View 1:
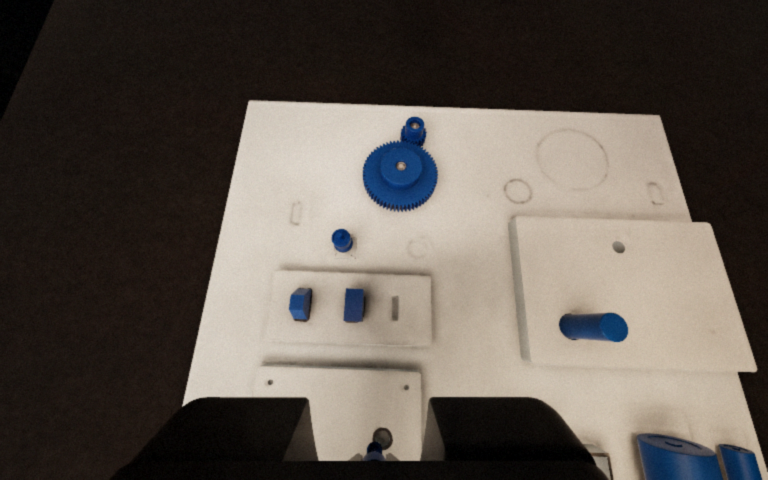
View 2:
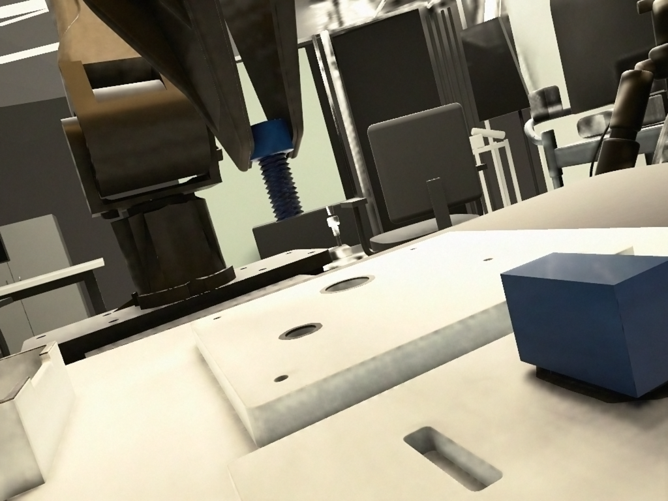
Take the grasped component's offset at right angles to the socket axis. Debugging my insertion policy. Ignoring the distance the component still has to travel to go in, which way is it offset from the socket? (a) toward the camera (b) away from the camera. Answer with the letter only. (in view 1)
a
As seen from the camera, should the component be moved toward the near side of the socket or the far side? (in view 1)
far
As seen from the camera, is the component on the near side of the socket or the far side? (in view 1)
near
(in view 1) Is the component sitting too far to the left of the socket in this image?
Yes
